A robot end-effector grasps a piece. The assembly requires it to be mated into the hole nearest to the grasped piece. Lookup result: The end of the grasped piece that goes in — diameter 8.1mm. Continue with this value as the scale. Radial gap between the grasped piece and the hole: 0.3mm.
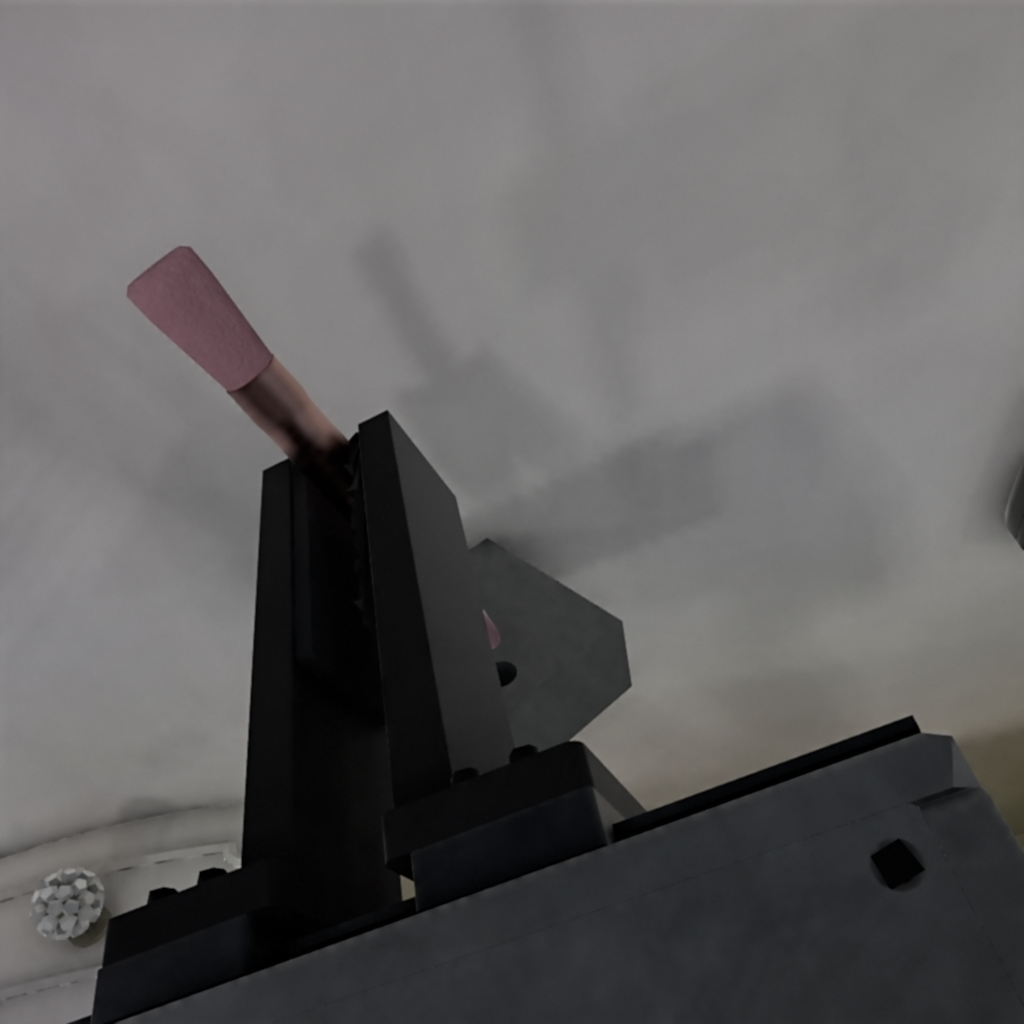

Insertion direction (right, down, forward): [0.18, 0.78, 0.60]
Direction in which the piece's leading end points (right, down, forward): [0.41, 0.58, 0.70]
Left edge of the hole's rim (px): (483, 678)
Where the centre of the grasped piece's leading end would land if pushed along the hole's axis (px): (501, 673)
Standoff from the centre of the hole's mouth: 11.0 mm
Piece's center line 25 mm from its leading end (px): (446, 590)
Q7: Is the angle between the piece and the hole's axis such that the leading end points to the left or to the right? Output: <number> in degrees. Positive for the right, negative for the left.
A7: 16
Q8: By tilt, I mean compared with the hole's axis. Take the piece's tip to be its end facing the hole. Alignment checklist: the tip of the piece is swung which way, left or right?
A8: right
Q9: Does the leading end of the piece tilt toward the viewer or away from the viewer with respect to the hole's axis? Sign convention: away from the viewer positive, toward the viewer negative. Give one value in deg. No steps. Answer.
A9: 9
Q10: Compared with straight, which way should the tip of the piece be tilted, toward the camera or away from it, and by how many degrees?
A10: Toward the camera, 9°
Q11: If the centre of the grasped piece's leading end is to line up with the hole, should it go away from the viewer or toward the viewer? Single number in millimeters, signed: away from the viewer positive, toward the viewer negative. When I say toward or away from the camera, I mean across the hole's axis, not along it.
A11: -0.2
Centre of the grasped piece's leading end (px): (493, 643)
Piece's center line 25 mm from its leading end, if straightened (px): (472, 567)
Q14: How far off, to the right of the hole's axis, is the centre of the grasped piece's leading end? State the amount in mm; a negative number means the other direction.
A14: 0.4
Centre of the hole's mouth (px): (500, 674)
